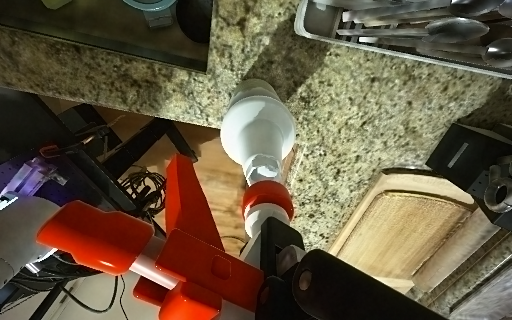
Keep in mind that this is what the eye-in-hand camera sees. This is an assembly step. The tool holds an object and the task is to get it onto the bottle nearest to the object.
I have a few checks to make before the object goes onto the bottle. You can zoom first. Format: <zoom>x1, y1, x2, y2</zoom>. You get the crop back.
<zoom>210, 140, 320, 250</zoom>
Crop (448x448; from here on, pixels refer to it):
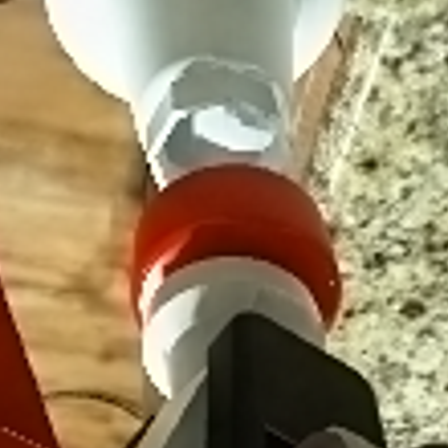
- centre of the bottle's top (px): (221, 160)
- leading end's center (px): (230, 248)
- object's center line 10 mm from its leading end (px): (234, 286)
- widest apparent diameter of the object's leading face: 195 px
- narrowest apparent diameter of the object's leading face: 161 px
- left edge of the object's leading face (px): (134, 260)
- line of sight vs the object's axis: 35.8 degrees
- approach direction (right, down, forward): [-0.04, -0.48, 0.87]
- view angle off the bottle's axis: 34.5 degrees
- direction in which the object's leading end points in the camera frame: [-0.01, -0.41, 0.91]
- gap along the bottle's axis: 20 mm
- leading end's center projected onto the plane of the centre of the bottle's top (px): (222, 180)

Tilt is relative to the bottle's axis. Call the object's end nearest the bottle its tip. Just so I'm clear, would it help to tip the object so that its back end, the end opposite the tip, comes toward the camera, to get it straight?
No

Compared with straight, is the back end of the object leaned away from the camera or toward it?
Toward the camera

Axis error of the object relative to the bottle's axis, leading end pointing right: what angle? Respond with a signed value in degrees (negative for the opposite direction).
1.0

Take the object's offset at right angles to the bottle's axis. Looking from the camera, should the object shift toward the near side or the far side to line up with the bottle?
Near side

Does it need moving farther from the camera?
No.
